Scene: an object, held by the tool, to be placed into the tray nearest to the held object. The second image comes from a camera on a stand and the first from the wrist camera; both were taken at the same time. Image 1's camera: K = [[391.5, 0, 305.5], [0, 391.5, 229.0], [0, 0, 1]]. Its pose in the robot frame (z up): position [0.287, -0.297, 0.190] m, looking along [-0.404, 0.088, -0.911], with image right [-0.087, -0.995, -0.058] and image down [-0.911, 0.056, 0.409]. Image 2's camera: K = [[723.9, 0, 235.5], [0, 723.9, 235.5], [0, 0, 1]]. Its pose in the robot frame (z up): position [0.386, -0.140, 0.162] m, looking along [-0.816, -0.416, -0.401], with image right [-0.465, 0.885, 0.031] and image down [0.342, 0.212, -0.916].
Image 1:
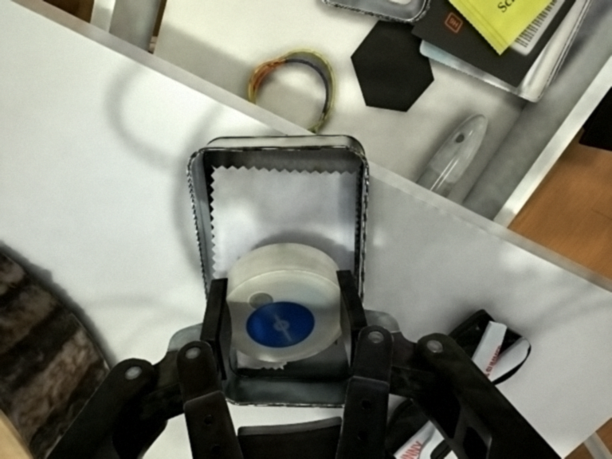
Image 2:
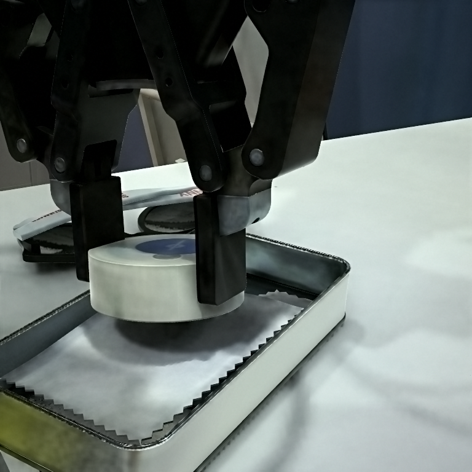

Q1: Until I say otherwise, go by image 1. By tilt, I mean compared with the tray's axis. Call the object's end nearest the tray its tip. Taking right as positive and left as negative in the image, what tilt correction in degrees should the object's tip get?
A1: 11°
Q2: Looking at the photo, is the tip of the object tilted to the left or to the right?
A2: To the left.
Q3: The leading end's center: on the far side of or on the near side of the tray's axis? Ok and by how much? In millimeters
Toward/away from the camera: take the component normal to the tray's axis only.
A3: 9.0 mm to the near side
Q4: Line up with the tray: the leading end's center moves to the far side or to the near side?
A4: far side
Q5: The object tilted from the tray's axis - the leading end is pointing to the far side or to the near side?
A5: near side
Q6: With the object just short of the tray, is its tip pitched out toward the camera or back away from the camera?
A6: Out toward the camera
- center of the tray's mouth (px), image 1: (283, 297)
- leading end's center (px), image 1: (283, 289)
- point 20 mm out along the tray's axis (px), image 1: (278, 322)
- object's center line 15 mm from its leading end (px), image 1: (285, 312)
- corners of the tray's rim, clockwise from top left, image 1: (186, 150), (367, 149), (356, 407), (223, 403)
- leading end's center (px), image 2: (168, 300)
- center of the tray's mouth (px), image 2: (185, 306)
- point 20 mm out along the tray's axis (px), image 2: (185, 259)
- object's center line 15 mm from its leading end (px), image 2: (166, 260)
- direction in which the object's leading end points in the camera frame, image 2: [0.01, 0.98, 0.19]
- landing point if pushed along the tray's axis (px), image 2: (168, 315)
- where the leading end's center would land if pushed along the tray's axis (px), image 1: (285, 282)
